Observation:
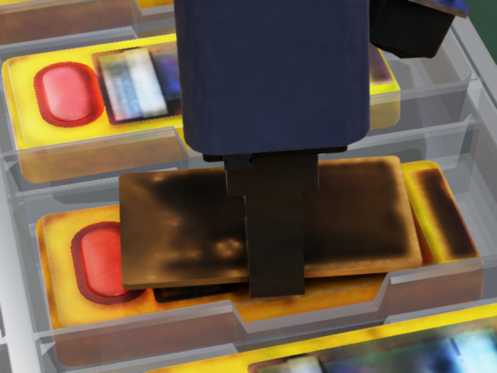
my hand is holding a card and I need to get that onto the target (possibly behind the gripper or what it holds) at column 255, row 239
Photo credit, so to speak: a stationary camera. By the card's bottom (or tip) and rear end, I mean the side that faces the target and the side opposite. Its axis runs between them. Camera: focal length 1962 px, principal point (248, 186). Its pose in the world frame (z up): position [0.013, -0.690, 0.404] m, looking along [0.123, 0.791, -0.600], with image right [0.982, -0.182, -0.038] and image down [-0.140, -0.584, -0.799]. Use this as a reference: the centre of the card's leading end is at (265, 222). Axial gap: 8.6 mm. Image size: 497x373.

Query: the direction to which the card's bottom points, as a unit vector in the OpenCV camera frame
[0.03, 0.81, 0.59]

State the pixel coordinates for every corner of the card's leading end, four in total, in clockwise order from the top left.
(119, 179), (398, 160), (423, 269), (122, 290)

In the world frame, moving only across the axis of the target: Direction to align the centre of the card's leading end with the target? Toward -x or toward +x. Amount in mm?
-x, 3 mm

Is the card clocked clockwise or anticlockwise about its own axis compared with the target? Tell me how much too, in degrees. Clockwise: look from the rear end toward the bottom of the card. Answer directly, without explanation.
Clockwise, 7°

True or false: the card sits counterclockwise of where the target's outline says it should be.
False.

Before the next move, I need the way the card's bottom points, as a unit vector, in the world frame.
[-0.01, -0.01, -1.00]

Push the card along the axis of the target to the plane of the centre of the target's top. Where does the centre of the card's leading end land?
(266, 245)

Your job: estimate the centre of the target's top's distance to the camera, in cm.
59.5 cm

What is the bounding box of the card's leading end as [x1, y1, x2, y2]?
[119, 160, 423, 290]

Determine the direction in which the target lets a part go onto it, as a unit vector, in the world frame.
[0.00, 0.00, -1.00]

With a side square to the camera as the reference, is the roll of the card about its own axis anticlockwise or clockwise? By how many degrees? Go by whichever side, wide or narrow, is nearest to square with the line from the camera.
Anticlockwise, 3°

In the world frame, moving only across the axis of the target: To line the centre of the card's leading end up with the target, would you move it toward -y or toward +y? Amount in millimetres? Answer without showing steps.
+y, 4 mm

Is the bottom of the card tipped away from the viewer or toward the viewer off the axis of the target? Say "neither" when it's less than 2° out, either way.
neither

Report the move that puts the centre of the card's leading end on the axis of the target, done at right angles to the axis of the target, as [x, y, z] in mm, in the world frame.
[-2.9, 3.5, 0.0]

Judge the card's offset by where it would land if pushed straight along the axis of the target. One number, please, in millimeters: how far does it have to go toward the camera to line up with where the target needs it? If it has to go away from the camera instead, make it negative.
-3 mm
